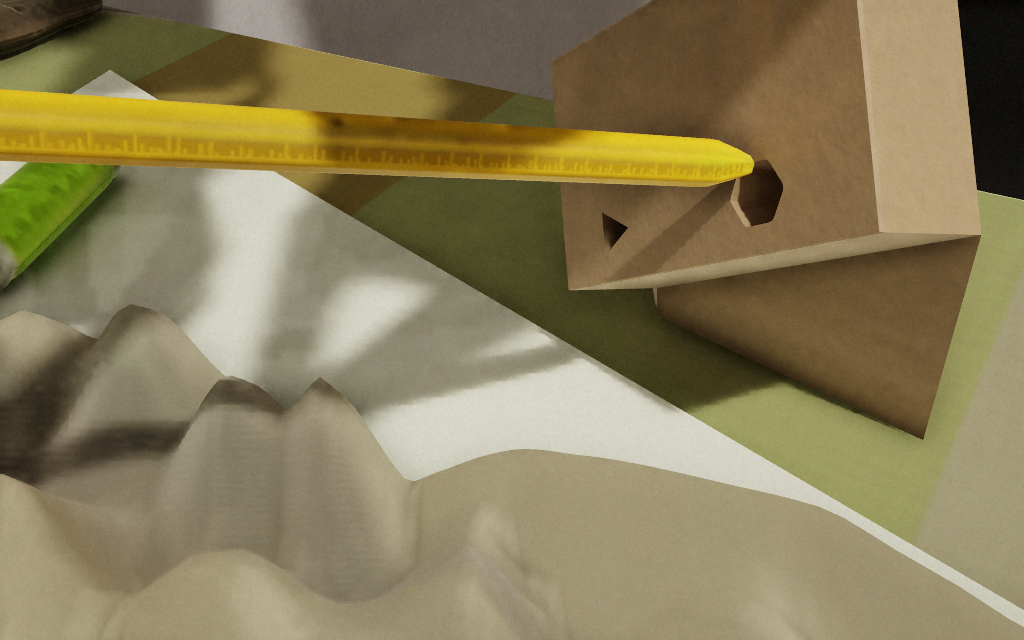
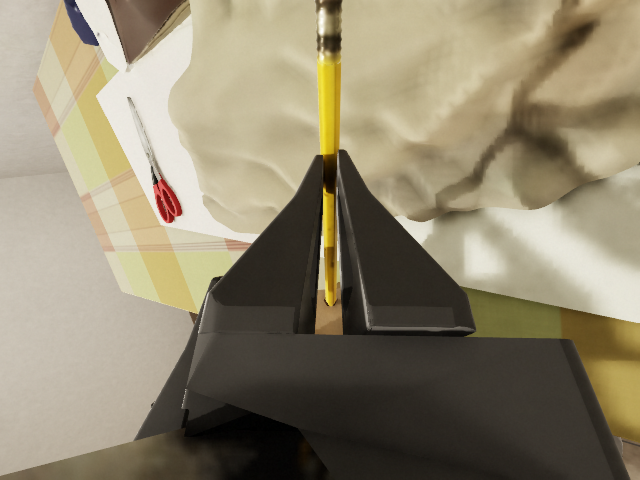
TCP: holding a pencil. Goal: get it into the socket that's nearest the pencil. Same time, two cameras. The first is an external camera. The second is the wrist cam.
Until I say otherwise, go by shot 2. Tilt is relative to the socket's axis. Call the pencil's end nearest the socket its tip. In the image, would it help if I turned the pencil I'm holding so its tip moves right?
Yes
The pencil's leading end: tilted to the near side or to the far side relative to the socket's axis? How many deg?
1° to the far side
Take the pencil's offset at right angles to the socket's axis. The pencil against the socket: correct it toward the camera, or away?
away
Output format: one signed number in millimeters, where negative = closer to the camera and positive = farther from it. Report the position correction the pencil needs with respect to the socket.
4.6
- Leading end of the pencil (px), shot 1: (748, 165)
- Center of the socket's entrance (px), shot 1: (755, 193)
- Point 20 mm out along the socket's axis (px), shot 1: (665, 188)
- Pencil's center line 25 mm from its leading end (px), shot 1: (621, 158)
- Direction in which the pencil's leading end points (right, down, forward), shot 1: [0.90, -0.04, 0.44]
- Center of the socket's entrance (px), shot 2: (330, 299)
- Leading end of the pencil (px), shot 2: (331, 304)
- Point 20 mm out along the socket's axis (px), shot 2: (327, 286)
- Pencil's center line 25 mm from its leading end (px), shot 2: (330, 287)
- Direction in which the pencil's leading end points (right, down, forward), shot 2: [0.04, 0.66, 0.75]
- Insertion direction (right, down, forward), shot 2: [0.14, 0.66, 0.74]
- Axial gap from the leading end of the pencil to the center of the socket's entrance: 0.9 mm
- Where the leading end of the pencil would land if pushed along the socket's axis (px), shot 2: (331, 305)
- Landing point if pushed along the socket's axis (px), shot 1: (752, 165)
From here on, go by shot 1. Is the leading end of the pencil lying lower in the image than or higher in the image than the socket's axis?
Higher
